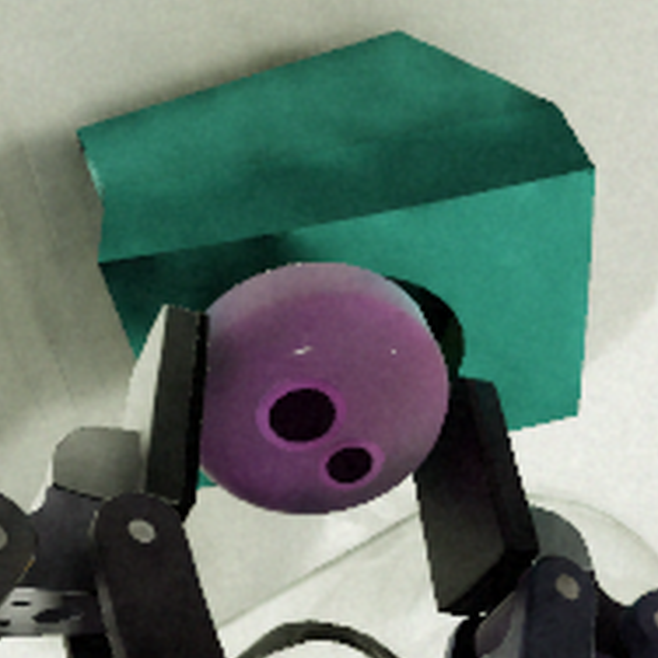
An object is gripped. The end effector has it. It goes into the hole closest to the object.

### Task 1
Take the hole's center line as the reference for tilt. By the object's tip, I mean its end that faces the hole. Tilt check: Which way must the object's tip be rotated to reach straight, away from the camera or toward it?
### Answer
The tip must be rotated 14° toward the camera.
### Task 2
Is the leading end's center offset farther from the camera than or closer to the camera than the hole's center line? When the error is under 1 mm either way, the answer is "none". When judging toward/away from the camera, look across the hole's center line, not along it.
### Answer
Closer
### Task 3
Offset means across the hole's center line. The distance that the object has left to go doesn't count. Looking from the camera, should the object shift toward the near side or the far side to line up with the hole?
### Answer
Far side
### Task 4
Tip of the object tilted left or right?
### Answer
Left
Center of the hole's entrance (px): [338, 368]
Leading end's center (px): [305, 371]
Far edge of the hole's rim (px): [348, 442]
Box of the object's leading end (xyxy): [177, 259, 431, 468]
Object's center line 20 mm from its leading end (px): [323, 441]
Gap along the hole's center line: 1.37 cm
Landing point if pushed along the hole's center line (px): [298, 317]
